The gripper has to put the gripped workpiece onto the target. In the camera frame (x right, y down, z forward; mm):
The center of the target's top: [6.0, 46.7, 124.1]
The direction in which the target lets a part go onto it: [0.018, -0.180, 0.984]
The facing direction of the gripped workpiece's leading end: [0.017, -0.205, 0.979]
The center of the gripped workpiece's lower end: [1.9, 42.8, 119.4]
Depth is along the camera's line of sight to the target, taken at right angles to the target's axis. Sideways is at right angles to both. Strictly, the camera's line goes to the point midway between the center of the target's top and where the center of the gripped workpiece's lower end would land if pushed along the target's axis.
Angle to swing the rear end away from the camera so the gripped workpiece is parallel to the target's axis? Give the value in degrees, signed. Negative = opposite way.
-1
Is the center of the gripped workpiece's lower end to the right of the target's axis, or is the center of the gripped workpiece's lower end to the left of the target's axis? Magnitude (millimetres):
Left, 3.9 mm
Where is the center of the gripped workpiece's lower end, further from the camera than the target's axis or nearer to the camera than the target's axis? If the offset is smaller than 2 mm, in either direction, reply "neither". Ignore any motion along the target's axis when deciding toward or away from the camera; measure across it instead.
Nearer
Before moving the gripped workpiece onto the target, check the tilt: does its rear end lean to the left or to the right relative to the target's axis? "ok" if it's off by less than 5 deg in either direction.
ok
